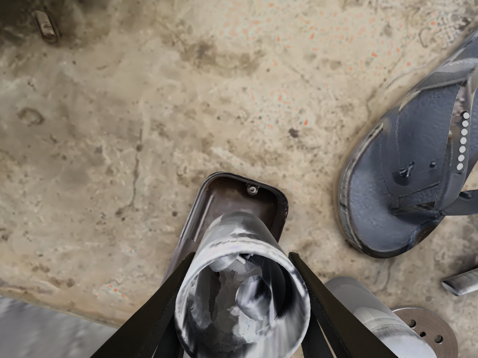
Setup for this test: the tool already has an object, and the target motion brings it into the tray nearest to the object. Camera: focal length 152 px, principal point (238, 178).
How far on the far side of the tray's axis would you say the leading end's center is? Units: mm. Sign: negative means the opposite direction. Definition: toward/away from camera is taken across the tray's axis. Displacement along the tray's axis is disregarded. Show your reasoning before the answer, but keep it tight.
Leading end at (236, 245), tray at (220, 259)
Gap along the axis ≈ 22.3 mm
Pushed straight in, it lands at (237, 233)
Its miss has a component of 28.0 px closer to the camera
Scale that way ≈ 1.01 px/mm
Offset = 28.0 / 1.01 = 27.7 mm
Final answer: -27.7
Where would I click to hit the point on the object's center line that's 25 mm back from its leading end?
(234, 264)
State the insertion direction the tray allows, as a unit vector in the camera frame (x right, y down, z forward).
[0.02, -0.05, 1.00]
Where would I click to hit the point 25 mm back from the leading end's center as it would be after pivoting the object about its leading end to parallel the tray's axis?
(234, 263)
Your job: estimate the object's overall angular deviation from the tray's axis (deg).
0
